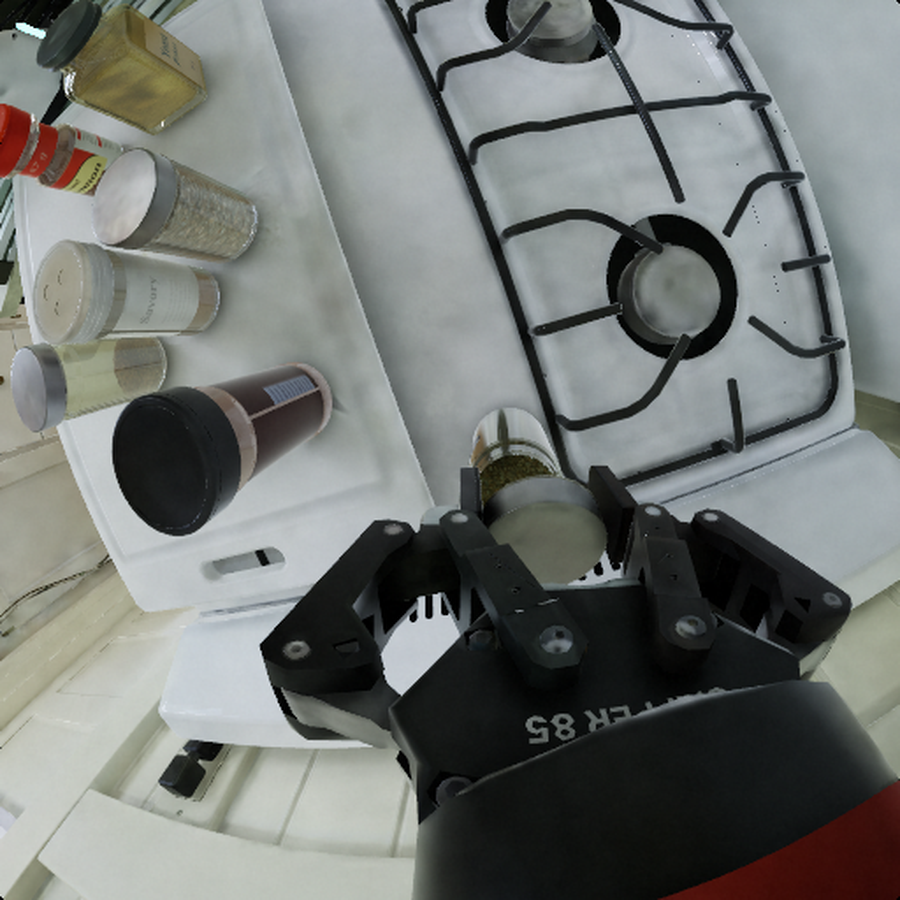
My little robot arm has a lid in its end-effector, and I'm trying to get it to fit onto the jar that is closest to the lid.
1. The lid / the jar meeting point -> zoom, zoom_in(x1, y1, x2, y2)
zoom_in(380, 380, 630, 630)
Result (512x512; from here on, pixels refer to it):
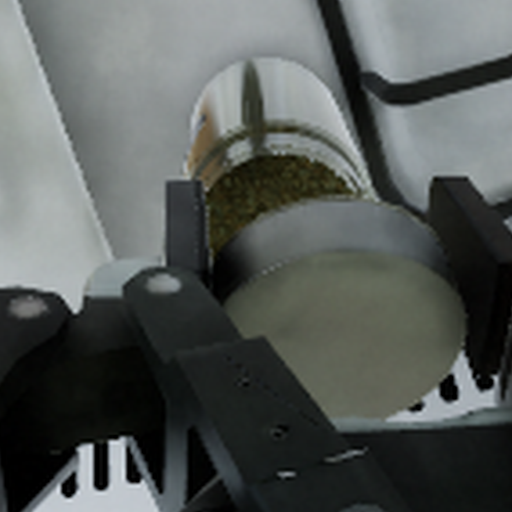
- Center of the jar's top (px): (280, 236)
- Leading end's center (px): (327, 296)
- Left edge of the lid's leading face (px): (200, 316)
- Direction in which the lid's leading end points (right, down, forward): [0.03, -0.55, 0.84]
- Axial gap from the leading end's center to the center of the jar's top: 33 mm
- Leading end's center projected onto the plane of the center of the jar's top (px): (313, 229)

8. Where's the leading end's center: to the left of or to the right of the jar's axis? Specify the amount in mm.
7 mm right

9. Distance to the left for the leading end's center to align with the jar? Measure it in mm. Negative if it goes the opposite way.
7

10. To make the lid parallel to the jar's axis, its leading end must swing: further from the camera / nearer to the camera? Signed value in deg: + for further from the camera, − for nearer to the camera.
17
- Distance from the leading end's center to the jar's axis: 7 mm
